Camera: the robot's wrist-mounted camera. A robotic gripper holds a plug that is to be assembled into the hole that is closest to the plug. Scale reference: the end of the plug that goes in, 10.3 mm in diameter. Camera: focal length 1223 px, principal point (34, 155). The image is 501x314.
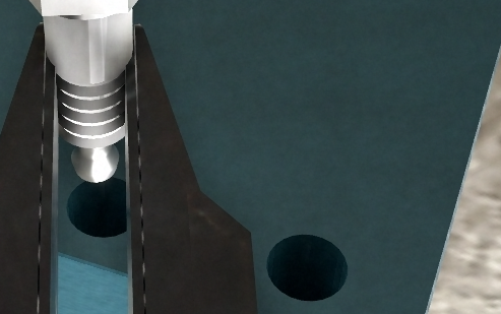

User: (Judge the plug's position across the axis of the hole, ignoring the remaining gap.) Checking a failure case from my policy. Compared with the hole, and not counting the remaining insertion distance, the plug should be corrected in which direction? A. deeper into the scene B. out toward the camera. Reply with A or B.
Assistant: A

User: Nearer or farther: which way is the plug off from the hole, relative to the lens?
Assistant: Nearer

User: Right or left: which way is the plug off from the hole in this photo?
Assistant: It's off to the left.

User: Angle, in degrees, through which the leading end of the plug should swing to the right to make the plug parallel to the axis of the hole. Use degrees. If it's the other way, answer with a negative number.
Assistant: 1

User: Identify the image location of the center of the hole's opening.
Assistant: (104, 206)

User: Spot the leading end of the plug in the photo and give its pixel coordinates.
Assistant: (95, 166)

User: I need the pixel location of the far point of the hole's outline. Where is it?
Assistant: (102, 176)

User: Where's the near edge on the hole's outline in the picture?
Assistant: (106, 237)

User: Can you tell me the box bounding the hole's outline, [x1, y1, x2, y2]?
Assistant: [66, 176, 142, 237]

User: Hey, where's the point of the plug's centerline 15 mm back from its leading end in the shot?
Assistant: (91, 90)

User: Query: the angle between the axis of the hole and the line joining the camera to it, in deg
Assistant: 36

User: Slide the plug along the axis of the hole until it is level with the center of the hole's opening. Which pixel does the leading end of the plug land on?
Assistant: (100, 233)

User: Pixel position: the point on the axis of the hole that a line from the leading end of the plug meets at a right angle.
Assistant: (99, 138)
